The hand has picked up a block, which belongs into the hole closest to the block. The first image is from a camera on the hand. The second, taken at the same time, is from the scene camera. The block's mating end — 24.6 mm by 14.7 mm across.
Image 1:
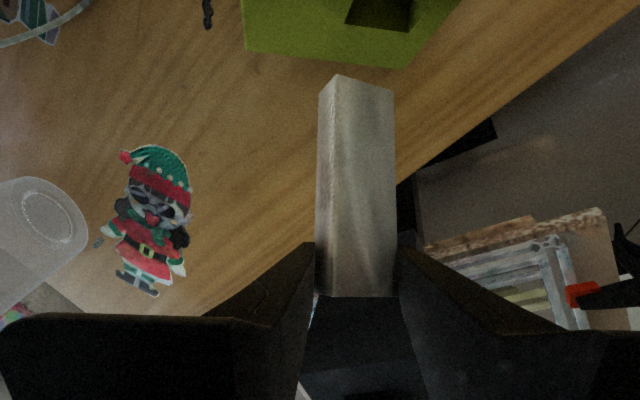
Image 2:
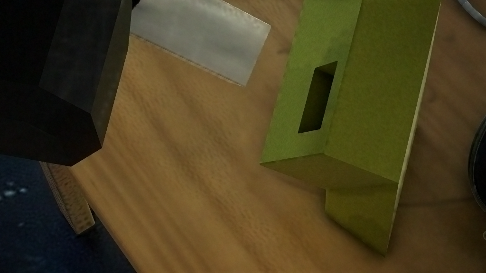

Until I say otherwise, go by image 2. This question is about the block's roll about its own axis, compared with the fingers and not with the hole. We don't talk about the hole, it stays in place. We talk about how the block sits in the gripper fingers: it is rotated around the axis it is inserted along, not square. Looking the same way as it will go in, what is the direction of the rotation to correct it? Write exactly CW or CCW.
CCW

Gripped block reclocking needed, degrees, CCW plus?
+25.1°

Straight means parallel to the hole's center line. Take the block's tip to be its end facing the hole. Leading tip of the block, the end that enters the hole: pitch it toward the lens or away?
Toward the lens

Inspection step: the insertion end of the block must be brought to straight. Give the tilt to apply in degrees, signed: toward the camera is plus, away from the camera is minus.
5.5°

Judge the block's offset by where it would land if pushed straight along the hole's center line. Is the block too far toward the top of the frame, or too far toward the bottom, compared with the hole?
Too far toward the top

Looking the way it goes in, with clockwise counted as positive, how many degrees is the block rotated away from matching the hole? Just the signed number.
+14.4

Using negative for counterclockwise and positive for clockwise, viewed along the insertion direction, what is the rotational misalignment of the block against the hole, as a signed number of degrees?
+14.4°

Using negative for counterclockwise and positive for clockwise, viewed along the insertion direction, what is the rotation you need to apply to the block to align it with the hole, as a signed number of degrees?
-14.4°

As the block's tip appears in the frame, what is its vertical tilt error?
Tip tilted down

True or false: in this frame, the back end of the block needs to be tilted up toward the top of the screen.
False

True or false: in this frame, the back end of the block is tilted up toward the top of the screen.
True

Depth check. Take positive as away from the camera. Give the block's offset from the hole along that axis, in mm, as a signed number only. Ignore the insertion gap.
+11

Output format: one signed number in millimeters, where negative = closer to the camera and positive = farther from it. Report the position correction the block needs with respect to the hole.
-11
